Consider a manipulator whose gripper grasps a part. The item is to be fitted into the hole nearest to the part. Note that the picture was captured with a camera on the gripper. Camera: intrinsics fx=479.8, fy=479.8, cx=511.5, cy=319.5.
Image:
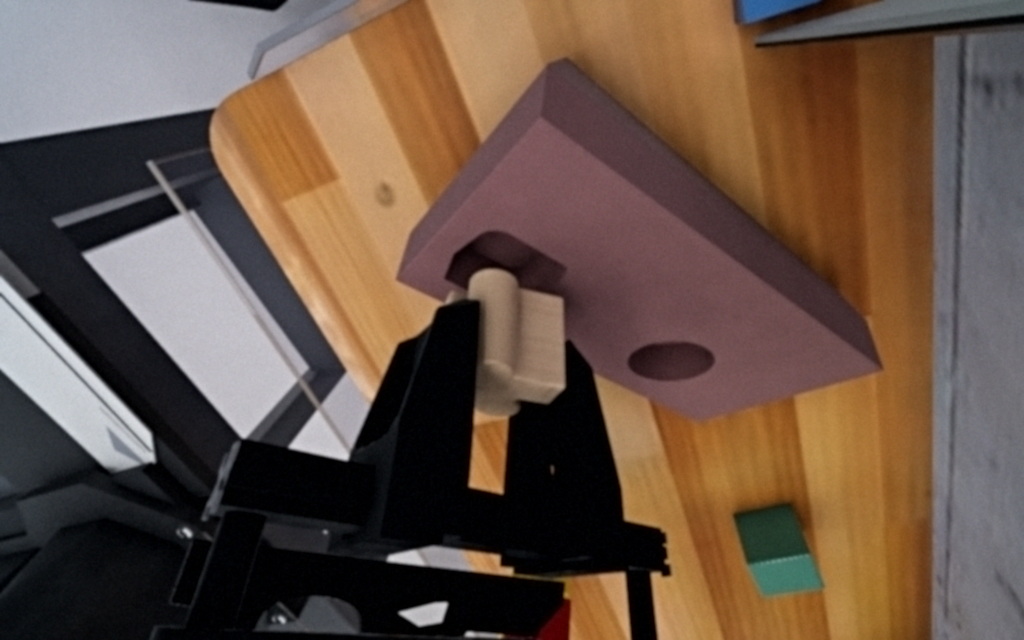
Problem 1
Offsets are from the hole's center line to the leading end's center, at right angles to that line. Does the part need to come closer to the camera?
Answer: Yes.
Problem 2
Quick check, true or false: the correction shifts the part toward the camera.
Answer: True
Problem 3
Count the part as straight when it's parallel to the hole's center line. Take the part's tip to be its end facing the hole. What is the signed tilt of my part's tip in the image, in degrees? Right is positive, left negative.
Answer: -4°
